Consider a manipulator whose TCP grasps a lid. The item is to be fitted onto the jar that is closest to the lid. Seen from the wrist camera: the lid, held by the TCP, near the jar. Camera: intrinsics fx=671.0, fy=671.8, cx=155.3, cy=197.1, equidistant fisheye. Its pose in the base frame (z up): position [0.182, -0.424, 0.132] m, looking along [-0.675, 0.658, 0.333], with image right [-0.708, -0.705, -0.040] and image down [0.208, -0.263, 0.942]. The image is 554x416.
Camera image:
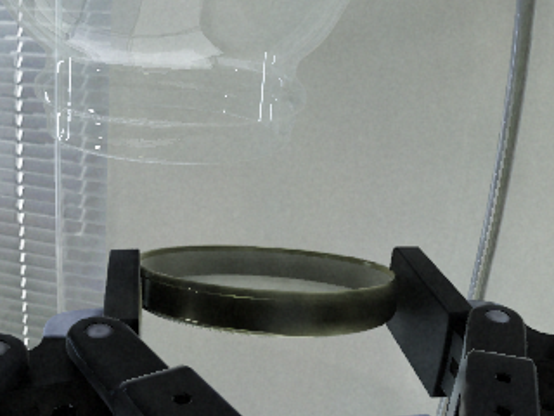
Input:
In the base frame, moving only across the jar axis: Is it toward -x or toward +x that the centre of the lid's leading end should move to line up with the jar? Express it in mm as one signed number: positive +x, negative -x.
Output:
+15.0
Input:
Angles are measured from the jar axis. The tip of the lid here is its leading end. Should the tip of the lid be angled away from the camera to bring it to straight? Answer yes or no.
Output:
no
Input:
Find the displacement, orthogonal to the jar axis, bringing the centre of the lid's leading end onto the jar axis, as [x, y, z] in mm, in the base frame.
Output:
[15.0, 21.5, 0.0]
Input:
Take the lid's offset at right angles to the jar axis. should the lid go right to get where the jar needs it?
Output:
no
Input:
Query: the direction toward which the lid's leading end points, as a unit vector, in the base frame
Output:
[-0.19, 0.18, -0.96]
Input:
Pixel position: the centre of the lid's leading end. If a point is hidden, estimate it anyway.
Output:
(266, 264)
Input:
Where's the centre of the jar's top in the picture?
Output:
(168, 130)
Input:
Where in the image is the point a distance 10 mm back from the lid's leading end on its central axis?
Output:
(263, 303)
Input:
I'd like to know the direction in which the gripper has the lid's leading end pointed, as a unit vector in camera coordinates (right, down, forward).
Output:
[0.05, -1.00, -0.07]
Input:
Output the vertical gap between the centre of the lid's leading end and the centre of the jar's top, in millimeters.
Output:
31.5
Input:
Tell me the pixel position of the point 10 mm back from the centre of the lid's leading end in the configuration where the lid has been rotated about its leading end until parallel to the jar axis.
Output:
(262, 299)
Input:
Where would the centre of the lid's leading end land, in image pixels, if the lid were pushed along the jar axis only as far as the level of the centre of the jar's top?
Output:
(279, 140)
